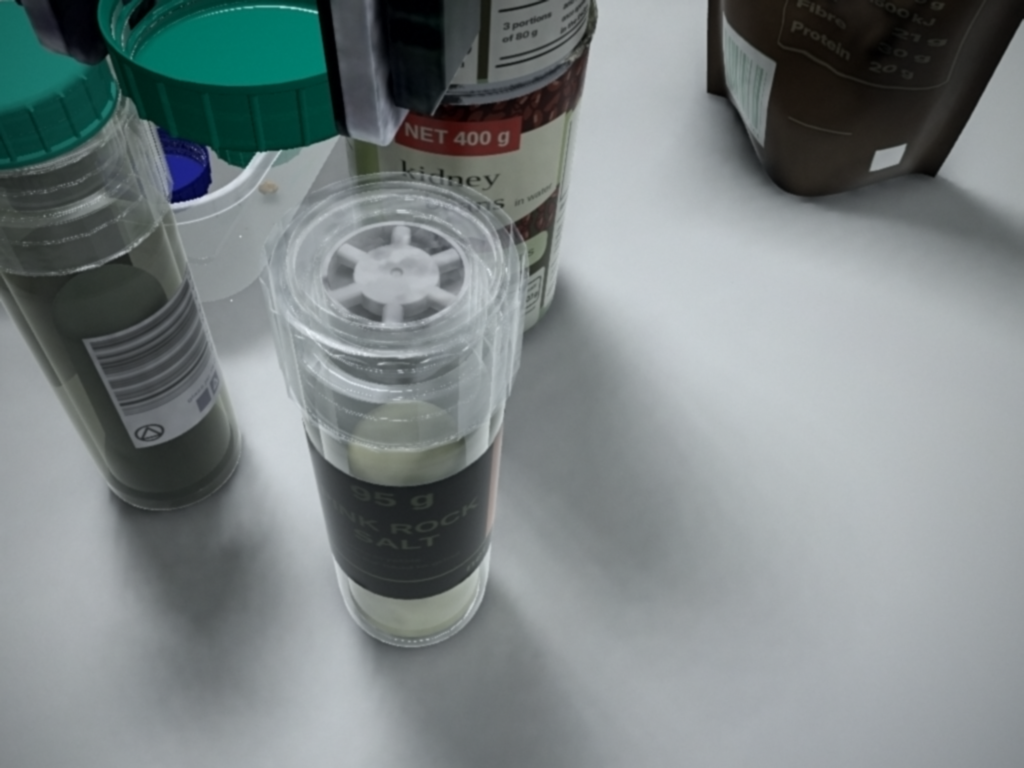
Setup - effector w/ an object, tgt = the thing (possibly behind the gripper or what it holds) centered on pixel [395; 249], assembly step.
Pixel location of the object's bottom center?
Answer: [264, 76]

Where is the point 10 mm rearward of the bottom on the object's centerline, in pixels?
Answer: [254, 13]

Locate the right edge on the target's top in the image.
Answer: [502, 239]

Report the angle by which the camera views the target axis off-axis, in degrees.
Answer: 45.7°

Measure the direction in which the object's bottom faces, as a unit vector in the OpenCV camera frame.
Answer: [-0.08, 0.62, 0.78]

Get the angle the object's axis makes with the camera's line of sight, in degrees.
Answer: 57.1°

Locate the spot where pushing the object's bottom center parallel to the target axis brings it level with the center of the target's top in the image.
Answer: [291, 230]

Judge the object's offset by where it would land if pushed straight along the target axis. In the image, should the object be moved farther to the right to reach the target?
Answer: Yes

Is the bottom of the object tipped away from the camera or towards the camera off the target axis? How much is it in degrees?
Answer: Towards, 0.8°

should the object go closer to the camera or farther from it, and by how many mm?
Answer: closer to the camera, 7 mm

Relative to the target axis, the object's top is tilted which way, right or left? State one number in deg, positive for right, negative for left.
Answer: 1.2

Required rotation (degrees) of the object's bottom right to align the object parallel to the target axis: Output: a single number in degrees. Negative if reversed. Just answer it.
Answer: 1.2
